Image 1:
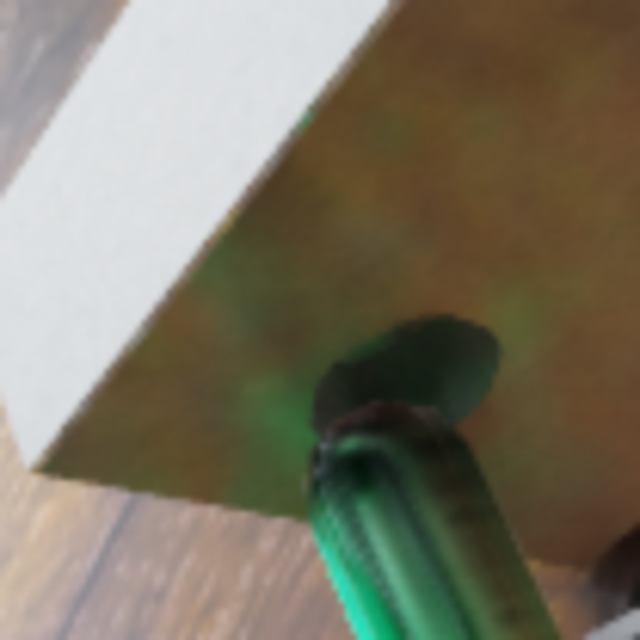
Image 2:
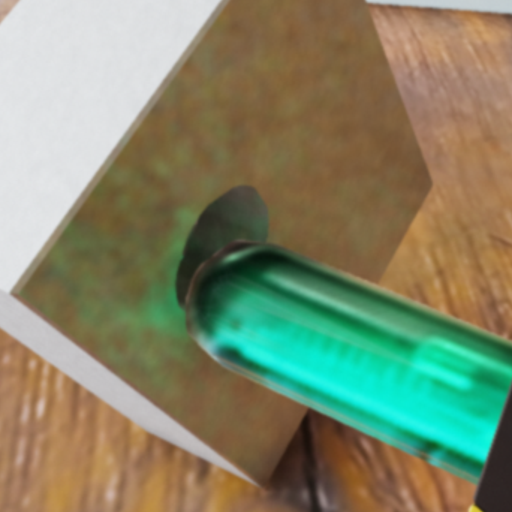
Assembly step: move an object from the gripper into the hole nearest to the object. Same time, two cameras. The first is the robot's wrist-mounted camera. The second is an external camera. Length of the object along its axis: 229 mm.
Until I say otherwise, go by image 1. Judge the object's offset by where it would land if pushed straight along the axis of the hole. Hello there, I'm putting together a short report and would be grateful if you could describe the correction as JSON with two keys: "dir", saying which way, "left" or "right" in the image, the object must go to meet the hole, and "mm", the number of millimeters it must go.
{"dir": "right", "mm": 5.8}
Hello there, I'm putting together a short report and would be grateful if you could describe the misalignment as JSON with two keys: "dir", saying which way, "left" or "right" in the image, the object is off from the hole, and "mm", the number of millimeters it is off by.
{"dir": "left", "mm": 5.8}
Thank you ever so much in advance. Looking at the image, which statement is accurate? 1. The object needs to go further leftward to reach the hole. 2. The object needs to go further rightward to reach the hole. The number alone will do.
2
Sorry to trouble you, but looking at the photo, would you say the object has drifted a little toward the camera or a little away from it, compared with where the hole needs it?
away
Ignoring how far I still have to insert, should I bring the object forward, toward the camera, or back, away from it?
I should bring it forward.
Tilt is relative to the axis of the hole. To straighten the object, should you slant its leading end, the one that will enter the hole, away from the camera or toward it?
away
